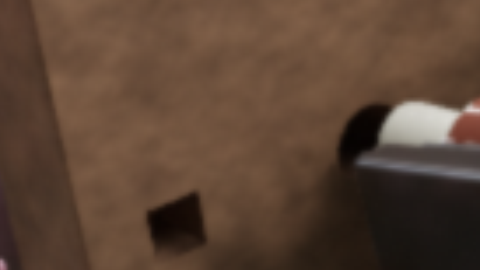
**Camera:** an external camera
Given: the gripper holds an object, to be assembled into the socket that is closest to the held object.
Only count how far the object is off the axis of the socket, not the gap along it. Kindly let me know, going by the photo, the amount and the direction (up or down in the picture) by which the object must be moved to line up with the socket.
Down, 1.4 mm
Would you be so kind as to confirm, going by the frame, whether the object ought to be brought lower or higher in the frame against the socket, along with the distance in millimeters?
Lower, 1.4 mm
